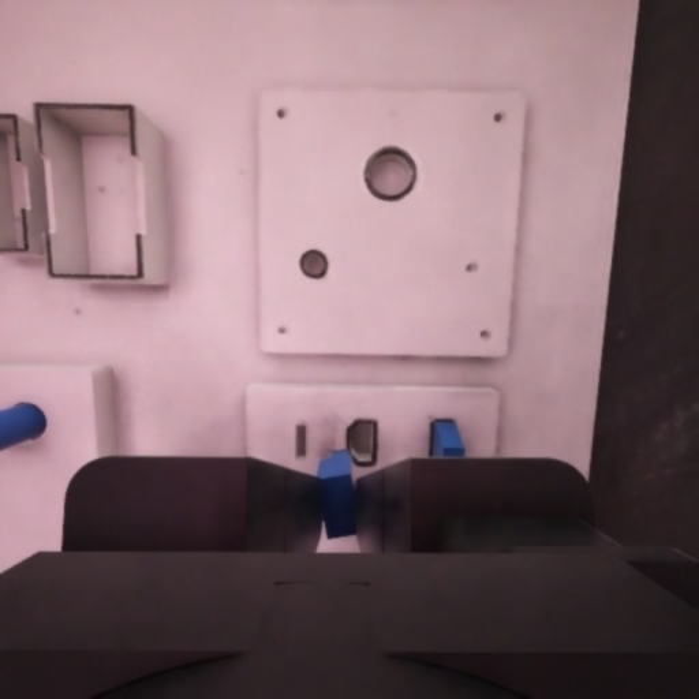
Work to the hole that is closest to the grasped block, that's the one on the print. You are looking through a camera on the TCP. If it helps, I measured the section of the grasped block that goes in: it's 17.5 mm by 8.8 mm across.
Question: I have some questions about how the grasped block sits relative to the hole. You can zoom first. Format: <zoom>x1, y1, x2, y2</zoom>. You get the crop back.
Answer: <zoom>280, 370, 430, 520</zoom>
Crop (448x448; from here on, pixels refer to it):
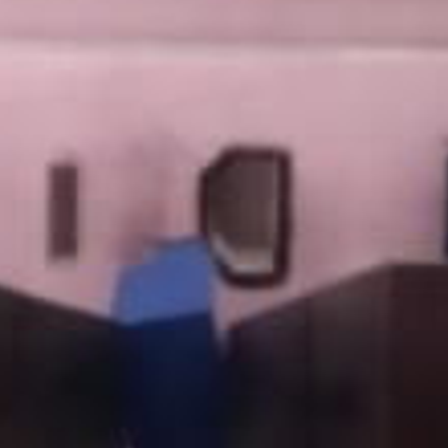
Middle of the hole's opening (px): (245, 216)
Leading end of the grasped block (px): (183, 302)
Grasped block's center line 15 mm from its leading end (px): (179, 360)
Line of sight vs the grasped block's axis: 26°
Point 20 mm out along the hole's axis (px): (250, 274)
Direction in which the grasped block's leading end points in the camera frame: [0.00, -0.10, 1.00]
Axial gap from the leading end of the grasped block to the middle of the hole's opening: 22.1 mm
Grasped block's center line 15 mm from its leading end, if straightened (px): (179, 362)
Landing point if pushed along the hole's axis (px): (187, 234)

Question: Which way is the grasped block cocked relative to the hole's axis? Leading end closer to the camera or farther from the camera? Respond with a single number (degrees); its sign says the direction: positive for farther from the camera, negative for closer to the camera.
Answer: 1

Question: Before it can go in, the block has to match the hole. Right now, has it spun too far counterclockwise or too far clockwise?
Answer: counterclockwise

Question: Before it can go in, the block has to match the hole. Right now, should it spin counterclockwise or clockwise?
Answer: clockwise

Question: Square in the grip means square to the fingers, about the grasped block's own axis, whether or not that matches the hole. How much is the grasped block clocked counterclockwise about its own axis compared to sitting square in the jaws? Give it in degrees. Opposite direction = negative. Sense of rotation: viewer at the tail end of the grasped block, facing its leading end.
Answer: 11

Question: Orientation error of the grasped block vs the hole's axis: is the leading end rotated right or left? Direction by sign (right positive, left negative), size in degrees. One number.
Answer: 0

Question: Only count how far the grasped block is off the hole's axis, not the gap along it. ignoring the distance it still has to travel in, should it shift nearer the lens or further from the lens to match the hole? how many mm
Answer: nearer the lens, 2.8 mm

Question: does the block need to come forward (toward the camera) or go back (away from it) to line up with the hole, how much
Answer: forward, 2.8 mm
